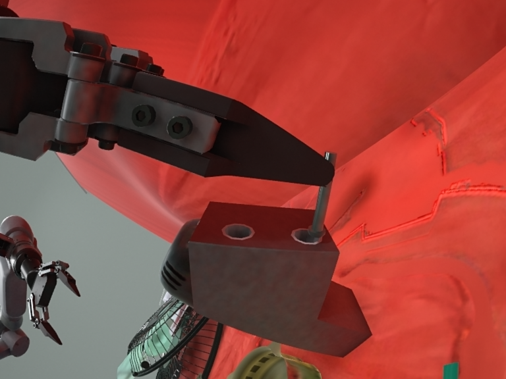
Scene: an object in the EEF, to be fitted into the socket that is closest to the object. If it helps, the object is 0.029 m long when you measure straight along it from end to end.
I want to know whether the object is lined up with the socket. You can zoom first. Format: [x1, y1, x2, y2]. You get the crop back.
[240, 180, 350, 290]
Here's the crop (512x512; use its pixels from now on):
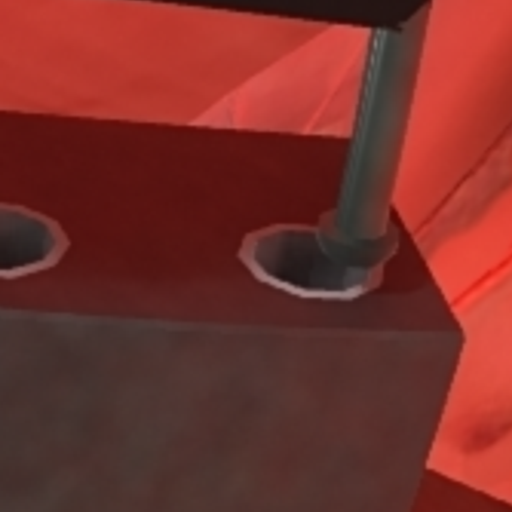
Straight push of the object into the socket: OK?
No. Shift the object 3.0 mm to the left and 2.6 mm away from the viewer. Then slide it straight in.
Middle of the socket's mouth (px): [312, 259]
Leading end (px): [353, 256]
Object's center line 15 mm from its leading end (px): [391, 66]
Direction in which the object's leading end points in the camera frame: [-0.08, 0.94, 0.33]
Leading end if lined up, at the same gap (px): [317, 232]
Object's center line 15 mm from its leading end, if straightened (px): [391, 65]
